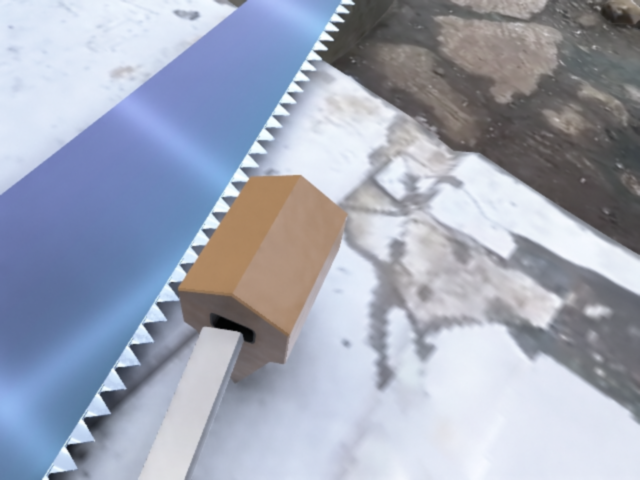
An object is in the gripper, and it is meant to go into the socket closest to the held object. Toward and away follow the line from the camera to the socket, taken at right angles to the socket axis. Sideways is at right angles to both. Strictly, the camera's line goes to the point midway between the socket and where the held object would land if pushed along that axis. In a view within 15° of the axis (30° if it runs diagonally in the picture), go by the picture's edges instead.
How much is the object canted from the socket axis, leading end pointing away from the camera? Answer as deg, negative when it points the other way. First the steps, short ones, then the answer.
Leading end at (224, 332)
30 mm back along its center line: (173, 459)
If it were straight, that would be at (156, 452)
The difference has a component of 0.4 px farther from the camera
At about 0.85 px/mm, that's 0.4 / 0.85 = 0.5 mm
Its rear end leans asin(0.5 / 30) = 1° that way, so its leading end points closer to the camera
So: -1

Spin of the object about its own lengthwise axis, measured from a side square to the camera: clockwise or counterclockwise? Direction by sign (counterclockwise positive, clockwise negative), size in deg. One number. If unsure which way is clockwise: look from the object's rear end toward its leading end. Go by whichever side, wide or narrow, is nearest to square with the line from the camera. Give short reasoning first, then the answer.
Across its leading end, its midline runs from (204, 327) to (243, 337)
Square to the camera, that would run from (204, 325) to (243, 339)
So it's rolled about 17° counterclockwise
So: 17

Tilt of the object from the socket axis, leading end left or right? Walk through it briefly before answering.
Leading end at (224, 332)
30 mm back along its center line: (173, 459)
If it were straight, that would be at (156, 452)
The difference has a component of 18.1 px right
At about 4.79 px/mm, that's 18.1 / 4.79 = 3.8 mm
Its rear end leans asin(3.8 / 30) = 7° that way, so its leading end points left
So: left

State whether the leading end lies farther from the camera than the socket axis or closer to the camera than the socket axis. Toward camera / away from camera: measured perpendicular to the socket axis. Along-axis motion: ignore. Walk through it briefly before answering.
Leading end at (224, 332), socket at (232, 328)
Gap along the axis ≈ 4.5 mm
Pushed straight in, it lands at (232, 317)
Its miss has a component of 10.0 px closer to the camera
Scale that way ≈ 1.6 px/mm
Offset = 10.0 / 1.6 = 6.2 mm
So: closer

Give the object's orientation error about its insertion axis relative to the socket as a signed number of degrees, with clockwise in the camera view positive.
-6°

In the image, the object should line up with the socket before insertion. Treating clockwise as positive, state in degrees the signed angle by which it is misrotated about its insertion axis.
-6°

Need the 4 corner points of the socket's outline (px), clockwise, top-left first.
(211, 312), (253, 330), (253, 344), (212, 326)

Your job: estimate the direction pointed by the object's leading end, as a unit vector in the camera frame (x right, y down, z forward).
[0.26, -0.80, 0.54]

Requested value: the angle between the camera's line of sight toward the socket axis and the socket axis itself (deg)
68

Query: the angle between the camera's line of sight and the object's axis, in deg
69
